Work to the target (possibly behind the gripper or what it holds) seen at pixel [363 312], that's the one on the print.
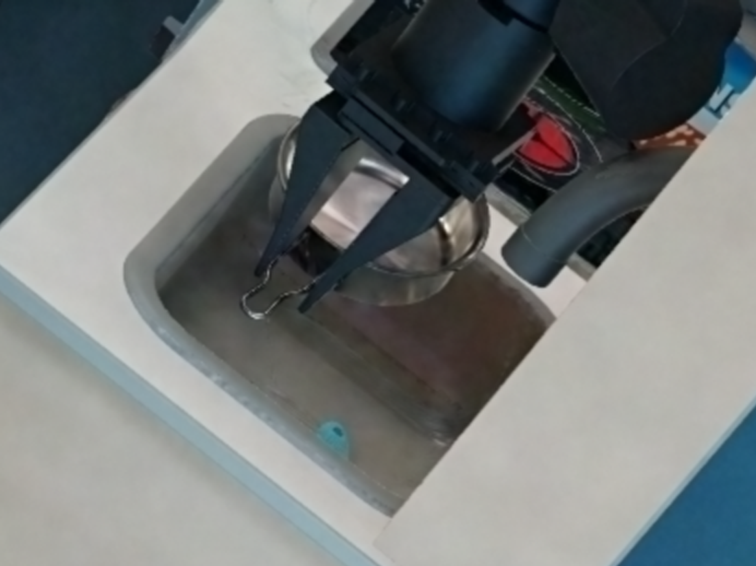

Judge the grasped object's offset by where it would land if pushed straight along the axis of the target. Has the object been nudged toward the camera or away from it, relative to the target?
Away from it
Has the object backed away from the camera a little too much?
Yes
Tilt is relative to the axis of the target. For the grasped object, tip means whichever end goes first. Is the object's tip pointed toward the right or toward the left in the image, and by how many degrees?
Toward the right, 6.4°
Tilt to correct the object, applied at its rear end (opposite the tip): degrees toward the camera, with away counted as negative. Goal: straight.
-14.8°
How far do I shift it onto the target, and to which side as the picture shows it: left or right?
22 mm to the right
